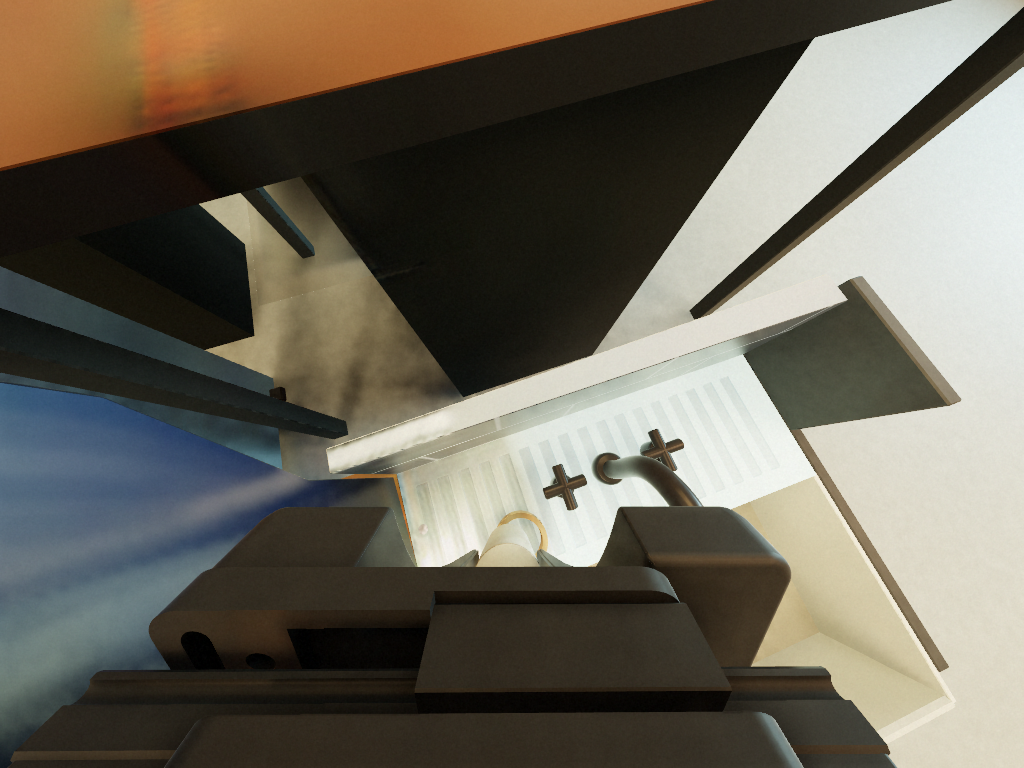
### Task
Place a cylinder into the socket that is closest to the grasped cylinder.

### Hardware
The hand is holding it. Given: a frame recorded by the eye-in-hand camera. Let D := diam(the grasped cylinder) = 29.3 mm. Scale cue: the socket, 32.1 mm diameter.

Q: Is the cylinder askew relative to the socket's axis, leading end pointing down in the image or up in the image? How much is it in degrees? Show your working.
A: Leading end at (508, 547)
50 mm back along its center line: (508, 563)
If it were straight, that would be at (508, 569)
The difference has a component of 6.5 px up in the image
At about 2.17 px/mm, that's 6.5 / 2.17 = 3.0 mm
Its rear end leans asin(3.0 / 50) = 3° that way, so its leading end points down in the image
=> Down, 3°
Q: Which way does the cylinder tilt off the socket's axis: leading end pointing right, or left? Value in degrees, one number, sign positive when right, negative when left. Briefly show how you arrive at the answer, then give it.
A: Leading end at (508, 547)
50 mm back along its center line: (508, 563)
If it were straight, that would be at (508, 569)
The difference has a component of 0.1 px left
At about 1.91 px/mm, that's 0.1 / 1.91 = 0.1 mm
Its rear end leans asin(0.1 / 50) = 0° that way
=> 0
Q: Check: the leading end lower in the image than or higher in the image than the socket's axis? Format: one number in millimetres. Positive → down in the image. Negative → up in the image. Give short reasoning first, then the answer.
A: Leading end at (508, 547), socket at (521, 541)
Gap along the axis ≈ 20.8 mm
Pushed straight in, it lands at (508, 540)
Its miss has a component of 1.0 px up in the image
Scale that way ≈ 1.48 px/mm
Offset = 1.0 / 1.48 = 0.7 mm
=> -0.7
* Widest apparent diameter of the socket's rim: 48 px
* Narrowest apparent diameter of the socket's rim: 43 px
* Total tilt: 3°
